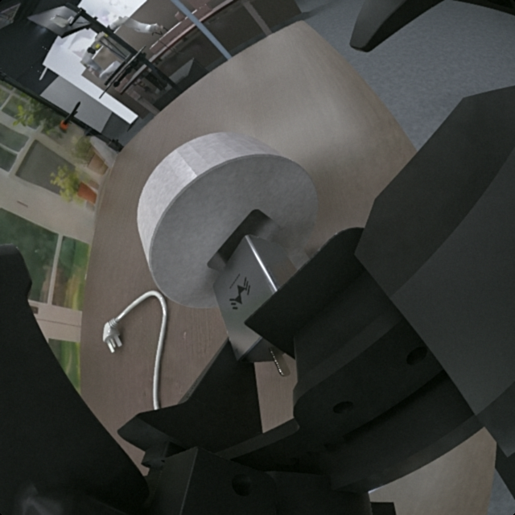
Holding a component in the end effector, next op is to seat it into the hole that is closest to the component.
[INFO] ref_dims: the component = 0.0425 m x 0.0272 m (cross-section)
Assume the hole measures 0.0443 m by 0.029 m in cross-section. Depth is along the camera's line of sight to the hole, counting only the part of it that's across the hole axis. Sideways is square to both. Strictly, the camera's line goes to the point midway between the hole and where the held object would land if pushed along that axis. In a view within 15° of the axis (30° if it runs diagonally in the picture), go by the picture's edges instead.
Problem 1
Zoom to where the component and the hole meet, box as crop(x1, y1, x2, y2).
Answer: crop(160, 130, 430, 400)
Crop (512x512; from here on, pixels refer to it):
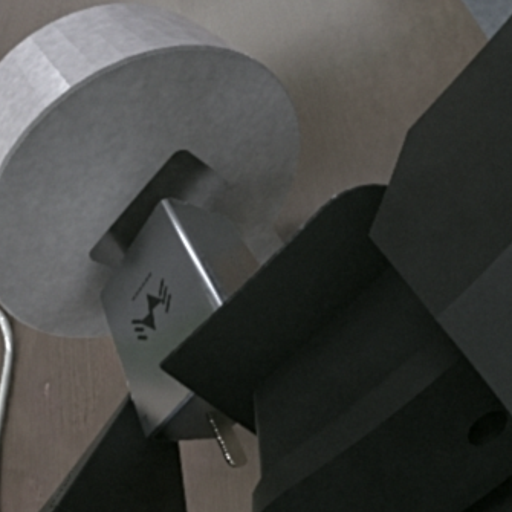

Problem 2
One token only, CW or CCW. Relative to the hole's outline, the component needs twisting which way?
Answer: CW

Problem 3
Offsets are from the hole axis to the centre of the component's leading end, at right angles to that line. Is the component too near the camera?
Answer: No

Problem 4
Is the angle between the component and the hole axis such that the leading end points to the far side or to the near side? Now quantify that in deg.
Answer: Far side, 8.6°

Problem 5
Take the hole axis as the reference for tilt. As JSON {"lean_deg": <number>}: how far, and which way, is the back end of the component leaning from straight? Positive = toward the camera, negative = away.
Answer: {"lean_deg": 8.6}

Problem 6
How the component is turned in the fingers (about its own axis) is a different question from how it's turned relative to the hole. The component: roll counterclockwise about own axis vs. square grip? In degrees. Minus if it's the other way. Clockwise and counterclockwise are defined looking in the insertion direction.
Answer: +9.7

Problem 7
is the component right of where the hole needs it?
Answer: no

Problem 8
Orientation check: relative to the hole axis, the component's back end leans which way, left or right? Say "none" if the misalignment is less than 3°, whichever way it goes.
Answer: Left

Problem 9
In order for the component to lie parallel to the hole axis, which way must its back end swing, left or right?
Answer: Right
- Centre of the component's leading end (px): (163, 259)
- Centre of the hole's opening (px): (160, 218)
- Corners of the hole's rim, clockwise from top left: (180, 145), (231, 183), (144, 278), (84, 257)
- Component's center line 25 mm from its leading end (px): (191, 318)
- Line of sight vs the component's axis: 46.2°
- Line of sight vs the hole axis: 50.1°

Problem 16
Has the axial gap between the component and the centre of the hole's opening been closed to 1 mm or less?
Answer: No
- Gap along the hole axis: 8.3 mm
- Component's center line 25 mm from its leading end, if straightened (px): (205, 317)
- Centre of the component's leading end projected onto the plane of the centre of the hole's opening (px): (151, 242)
